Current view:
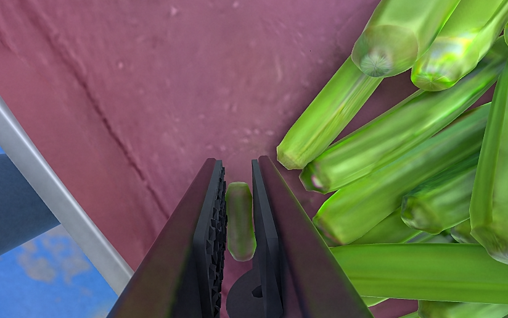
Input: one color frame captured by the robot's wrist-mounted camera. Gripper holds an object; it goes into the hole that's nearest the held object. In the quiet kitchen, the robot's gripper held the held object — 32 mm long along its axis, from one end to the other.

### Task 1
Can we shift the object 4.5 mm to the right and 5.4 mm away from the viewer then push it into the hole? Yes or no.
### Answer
No. That move goes the wrong way. Tilt the object's back end 12° to the left and 11° away from the viewer, pivoting on its leading end. Move the object 4.5 mm to the right and 5.4 mm toward the viewer. Then slide it straight in.

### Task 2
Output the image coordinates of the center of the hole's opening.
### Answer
(268,288)

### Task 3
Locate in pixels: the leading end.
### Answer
(243,256)

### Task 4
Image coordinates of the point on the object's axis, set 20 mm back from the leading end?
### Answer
(237,213)

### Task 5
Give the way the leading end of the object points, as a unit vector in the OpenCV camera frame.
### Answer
[0.13, 0.94, 0.31]

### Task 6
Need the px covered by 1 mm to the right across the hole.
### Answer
2.5

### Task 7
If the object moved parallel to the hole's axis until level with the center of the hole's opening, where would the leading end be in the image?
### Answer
(254,285)

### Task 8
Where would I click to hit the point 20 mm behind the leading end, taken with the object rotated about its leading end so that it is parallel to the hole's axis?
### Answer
(225,212)
